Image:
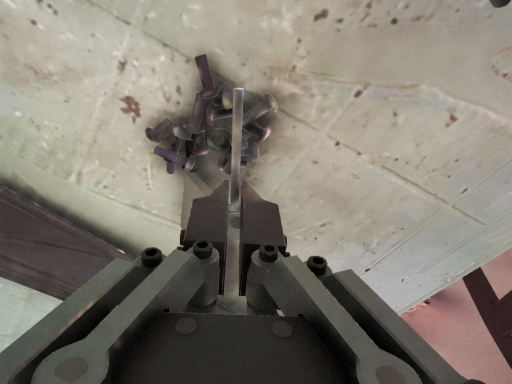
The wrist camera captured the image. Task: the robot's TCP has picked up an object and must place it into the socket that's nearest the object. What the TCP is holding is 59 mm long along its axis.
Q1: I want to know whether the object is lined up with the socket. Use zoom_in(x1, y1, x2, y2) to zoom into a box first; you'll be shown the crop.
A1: zoom_in(180, 140, 290, 250)
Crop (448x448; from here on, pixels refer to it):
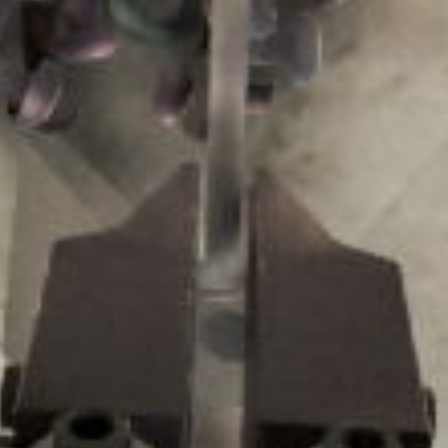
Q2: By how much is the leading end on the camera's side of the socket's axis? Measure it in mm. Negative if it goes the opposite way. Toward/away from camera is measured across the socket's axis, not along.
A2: 0.6
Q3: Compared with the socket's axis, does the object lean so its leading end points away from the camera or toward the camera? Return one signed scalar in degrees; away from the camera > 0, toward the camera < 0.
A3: -1
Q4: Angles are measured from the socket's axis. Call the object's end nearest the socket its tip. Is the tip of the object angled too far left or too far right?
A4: Too far right
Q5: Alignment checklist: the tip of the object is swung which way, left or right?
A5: right
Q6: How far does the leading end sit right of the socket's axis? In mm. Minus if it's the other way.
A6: -2.7
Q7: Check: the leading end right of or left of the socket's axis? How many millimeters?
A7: left, 2.7 mm
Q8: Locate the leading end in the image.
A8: (218, 290)
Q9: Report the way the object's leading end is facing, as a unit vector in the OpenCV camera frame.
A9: [-0.06, 0.78, 0.63]
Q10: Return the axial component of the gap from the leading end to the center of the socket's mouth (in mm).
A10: 7.2 mm
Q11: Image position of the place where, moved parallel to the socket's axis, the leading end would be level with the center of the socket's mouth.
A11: (209, 334)
